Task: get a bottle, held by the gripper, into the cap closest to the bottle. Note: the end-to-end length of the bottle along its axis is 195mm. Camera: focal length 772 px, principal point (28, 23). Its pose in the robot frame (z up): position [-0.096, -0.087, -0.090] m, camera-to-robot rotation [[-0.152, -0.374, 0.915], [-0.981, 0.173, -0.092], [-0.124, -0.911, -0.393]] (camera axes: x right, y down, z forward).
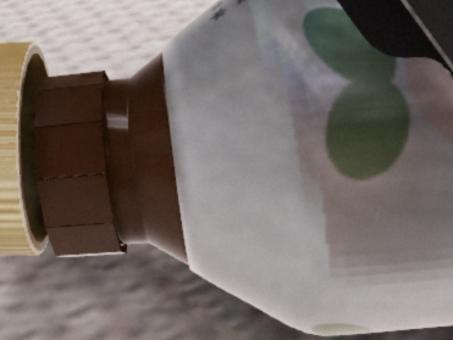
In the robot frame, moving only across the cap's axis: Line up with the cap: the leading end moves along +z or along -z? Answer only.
+z
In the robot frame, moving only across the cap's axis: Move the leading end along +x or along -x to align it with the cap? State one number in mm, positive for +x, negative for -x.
0.9
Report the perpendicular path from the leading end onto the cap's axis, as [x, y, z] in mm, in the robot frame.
[0.9, -0.3, 3.8]
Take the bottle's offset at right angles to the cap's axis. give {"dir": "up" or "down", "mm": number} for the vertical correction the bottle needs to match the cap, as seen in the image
{"dir": "up", "mm": 3.7}
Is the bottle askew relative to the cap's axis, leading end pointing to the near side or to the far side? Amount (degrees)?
far side, 1°
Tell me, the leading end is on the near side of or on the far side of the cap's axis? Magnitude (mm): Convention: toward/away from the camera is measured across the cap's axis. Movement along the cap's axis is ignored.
far side, 1.3 mm
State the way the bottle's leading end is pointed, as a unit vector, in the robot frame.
[0.28, 0.96, -0.07]
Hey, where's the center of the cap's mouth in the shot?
(39, 146)
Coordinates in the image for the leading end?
(54, 166)
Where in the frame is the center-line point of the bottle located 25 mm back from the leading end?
(193, 153)
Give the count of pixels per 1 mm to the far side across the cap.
1.0
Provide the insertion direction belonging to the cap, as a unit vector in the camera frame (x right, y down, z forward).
[-0.98, 0.05, 0.19]
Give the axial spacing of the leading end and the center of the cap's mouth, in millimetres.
2.3 mm
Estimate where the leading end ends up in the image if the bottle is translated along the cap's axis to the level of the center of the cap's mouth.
(41, 166)
